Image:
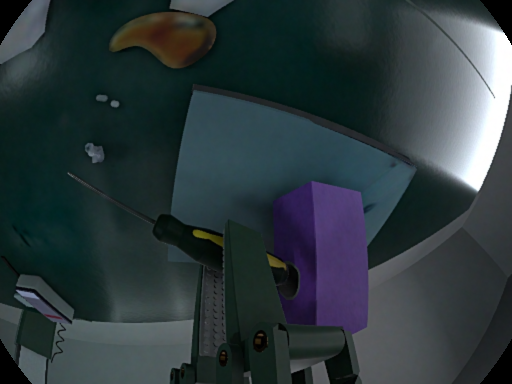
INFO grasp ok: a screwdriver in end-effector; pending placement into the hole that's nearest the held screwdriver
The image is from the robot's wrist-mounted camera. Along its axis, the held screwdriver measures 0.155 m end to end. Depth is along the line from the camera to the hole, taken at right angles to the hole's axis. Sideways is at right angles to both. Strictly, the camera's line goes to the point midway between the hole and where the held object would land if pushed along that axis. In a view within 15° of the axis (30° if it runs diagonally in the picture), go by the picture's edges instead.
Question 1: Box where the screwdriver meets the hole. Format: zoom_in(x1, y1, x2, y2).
zoom_in(160, 190, 330, 360)
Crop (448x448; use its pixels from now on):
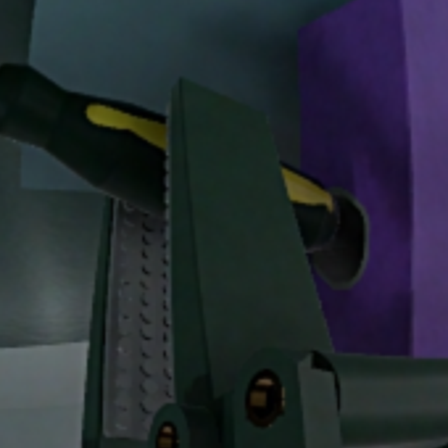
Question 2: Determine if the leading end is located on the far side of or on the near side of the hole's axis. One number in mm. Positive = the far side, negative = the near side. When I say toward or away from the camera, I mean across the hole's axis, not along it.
-7
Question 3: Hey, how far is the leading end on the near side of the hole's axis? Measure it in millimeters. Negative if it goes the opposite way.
7
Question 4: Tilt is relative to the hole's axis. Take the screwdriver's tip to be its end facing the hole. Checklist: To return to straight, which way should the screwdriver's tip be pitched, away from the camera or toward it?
The tip should be pitched 8° toward the camera.
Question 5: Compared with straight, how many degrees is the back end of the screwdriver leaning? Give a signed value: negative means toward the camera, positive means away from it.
-8°
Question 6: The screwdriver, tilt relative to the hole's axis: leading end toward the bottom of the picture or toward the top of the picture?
down
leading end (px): x=325, y=225
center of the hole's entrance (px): x=336, y=239
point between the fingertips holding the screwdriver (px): x=183, y=159
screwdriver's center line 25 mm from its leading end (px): x=250, y=199
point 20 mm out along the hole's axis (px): x=275, y=244
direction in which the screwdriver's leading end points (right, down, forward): [0.81, 0.46, 0.36]
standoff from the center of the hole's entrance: 8 mm
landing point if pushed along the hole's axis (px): x=348, y=223
